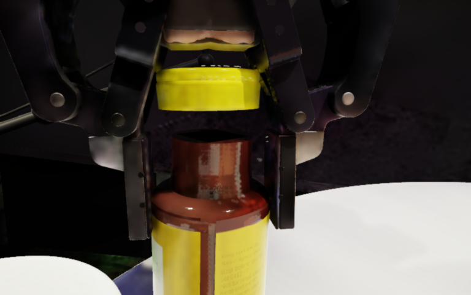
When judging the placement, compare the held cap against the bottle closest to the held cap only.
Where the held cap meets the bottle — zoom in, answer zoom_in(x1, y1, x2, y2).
zoom_in(140, 10, 310, 180)
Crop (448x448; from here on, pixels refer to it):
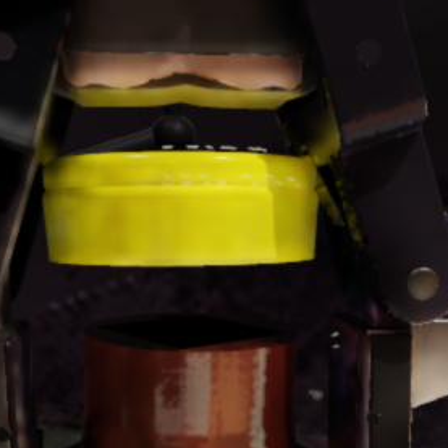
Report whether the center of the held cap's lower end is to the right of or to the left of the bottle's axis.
left
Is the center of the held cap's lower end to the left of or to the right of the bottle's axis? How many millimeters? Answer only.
left, 1.3 mm
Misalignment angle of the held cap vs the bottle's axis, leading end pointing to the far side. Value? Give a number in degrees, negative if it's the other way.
-2
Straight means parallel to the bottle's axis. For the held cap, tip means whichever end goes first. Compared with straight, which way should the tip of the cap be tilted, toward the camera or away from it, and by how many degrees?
Away from the camera, 2°
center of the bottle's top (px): (191, 330)
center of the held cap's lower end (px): (183, 258)
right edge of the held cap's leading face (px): (313, 256)
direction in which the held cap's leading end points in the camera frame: [0.01, 0.98, 0.18]
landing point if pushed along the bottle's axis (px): (182, 328)
